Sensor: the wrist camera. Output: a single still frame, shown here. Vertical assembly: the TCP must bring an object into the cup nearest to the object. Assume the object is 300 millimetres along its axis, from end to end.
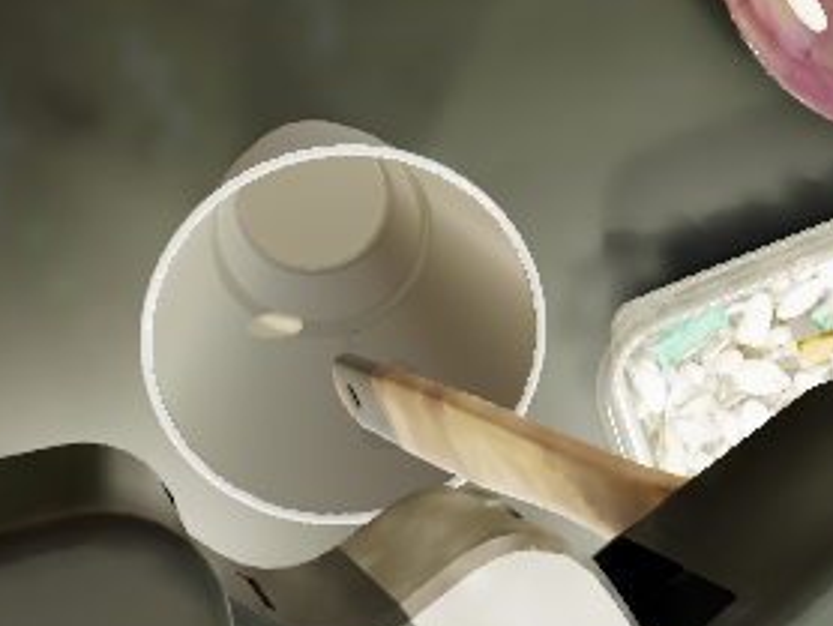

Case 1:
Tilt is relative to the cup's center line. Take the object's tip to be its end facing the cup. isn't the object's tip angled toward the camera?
no

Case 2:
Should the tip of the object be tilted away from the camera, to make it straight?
No

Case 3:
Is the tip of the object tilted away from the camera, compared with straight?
Yes

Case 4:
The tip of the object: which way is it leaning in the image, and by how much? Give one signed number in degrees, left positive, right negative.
11.0°

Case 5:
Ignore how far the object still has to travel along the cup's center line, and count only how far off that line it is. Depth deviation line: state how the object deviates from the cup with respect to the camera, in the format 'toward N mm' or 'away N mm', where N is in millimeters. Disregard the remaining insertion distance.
away 4.3 mm

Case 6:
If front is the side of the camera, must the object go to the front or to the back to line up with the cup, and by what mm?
To the front, 4.3 mm.

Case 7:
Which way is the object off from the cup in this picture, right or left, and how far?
Left, 2.9 mm
